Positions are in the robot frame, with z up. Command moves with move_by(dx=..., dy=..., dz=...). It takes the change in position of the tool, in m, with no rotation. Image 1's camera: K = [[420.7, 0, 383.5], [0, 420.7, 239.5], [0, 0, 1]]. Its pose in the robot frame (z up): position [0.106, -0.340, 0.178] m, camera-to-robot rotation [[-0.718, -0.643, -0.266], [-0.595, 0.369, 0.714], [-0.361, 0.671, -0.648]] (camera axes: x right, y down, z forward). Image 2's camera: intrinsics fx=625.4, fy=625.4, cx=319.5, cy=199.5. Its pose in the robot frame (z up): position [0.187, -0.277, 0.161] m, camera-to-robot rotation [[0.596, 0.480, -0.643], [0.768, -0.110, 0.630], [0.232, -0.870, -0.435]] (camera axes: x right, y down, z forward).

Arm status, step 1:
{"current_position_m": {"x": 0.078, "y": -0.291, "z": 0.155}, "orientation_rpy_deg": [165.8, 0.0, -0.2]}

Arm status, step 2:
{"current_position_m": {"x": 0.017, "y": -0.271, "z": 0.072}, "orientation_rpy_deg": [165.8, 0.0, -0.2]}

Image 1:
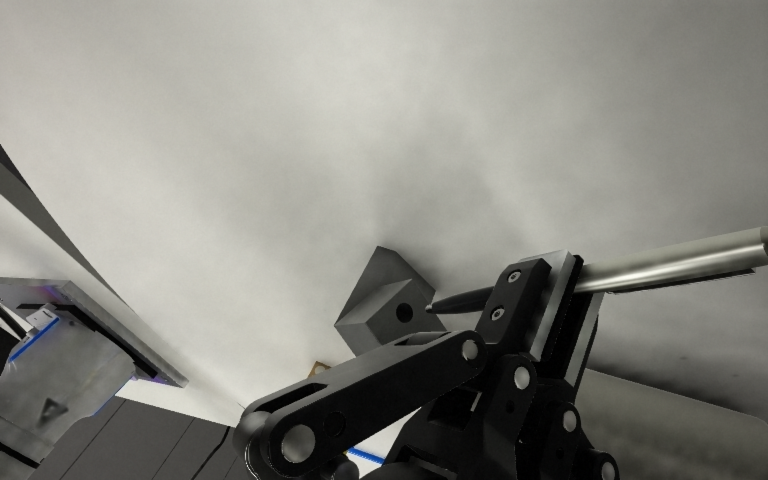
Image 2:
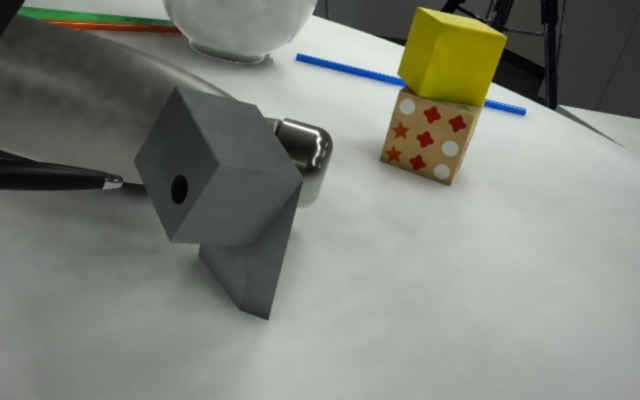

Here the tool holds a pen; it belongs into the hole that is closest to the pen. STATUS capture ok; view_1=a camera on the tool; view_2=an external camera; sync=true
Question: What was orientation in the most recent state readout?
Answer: [165.8, 0.0, -0.2]

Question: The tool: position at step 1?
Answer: {"x": 0.078, "y": -0.291, "z": 0.155}

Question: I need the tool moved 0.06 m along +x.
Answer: move_by(dx=0.060, dy=0.000, dz=0.000)
